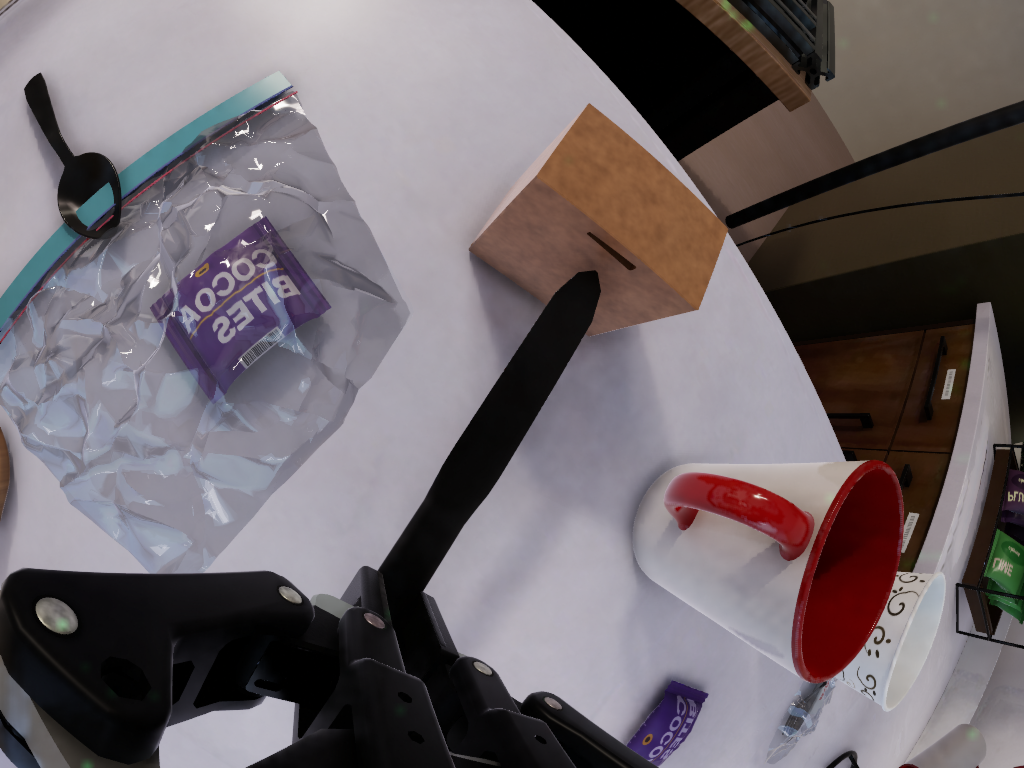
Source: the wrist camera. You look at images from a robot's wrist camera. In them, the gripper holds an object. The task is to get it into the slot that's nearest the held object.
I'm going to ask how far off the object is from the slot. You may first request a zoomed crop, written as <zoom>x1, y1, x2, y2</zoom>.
<zoom>440, 160, 720, 440</zoom>
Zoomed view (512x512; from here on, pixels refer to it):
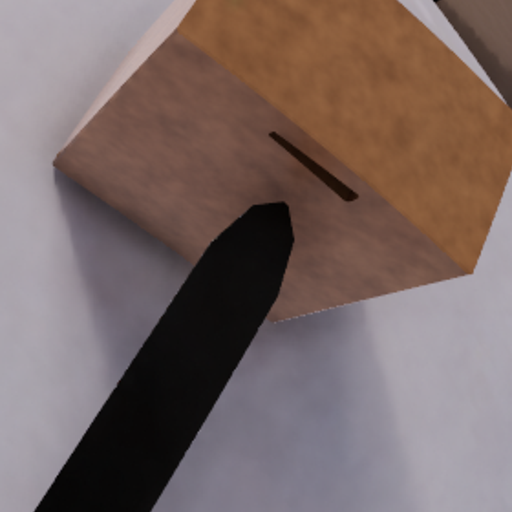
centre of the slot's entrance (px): (311, 167)
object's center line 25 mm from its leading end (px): (218, 310)
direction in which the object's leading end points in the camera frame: [0.53, -0.82, 0.20]
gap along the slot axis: 3.1 mm
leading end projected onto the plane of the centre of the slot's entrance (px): (292, 190)
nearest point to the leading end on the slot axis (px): (304, 180)
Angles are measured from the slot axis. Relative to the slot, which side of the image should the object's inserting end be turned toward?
Left
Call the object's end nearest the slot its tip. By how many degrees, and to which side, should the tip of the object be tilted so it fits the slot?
4° to the left
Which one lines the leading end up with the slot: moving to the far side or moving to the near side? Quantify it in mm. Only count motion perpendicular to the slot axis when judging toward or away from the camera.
10.2 mm to the near side
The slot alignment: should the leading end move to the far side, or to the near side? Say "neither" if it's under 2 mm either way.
near side
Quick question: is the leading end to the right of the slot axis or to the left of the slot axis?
left
